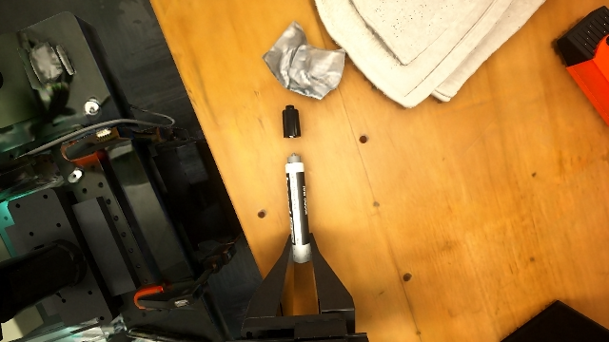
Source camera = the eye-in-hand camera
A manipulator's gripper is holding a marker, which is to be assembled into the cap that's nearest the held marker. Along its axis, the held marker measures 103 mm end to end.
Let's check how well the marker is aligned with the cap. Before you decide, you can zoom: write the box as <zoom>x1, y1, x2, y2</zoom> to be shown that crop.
<zoom>220, 130, 320, 230</zoom>
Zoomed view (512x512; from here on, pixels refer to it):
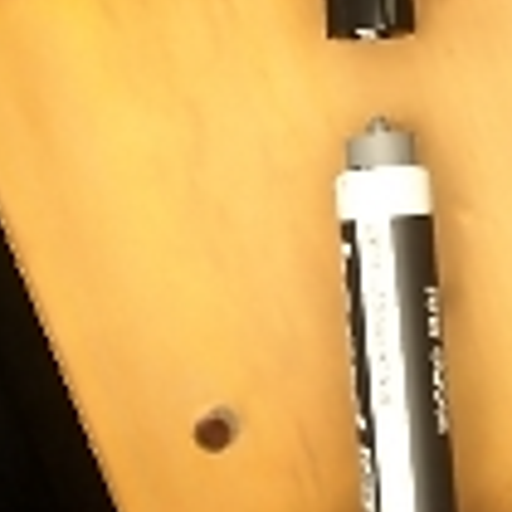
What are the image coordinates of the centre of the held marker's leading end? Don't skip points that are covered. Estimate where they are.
(377, 115)
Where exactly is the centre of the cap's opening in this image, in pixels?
(372, 36)
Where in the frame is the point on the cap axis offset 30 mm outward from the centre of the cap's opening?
(385, 194)
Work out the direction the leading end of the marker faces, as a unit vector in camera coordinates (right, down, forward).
[-0.09, -1.00, 0.04]
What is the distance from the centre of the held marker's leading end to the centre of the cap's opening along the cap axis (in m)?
0.0149 m
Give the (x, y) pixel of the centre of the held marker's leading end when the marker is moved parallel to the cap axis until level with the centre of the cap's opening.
(370, 36)
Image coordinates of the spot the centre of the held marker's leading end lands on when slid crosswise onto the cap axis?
(379, 115)
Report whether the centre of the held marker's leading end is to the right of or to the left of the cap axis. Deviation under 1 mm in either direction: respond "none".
none
